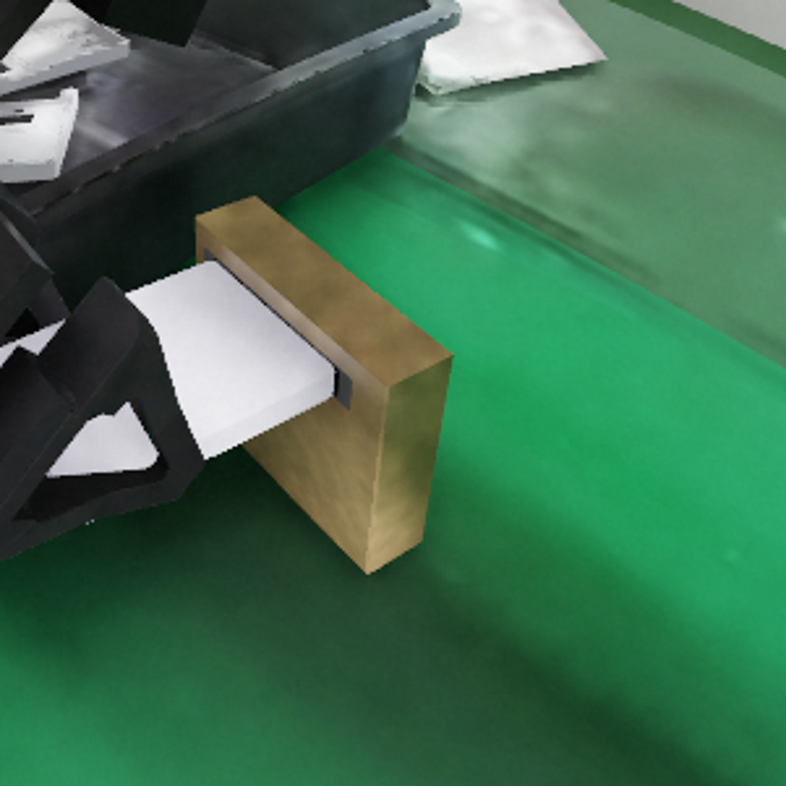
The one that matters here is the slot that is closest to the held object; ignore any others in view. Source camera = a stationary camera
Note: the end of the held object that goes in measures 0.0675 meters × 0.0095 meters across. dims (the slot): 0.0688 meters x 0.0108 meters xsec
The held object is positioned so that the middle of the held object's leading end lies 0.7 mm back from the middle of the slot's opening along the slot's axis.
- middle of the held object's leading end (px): [272, 322]
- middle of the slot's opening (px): [271, 323]
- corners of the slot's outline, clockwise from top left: [213, 256], [339, 370], [337, 398], [213, 283]
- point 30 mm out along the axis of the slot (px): [189, 359]
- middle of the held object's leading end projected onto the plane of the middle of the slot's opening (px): [273, 321]
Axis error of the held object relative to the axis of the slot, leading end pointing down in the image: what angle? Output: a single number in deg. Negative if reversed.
-1
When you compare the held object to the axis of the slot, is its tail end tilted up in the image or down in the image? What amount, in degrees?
1° down
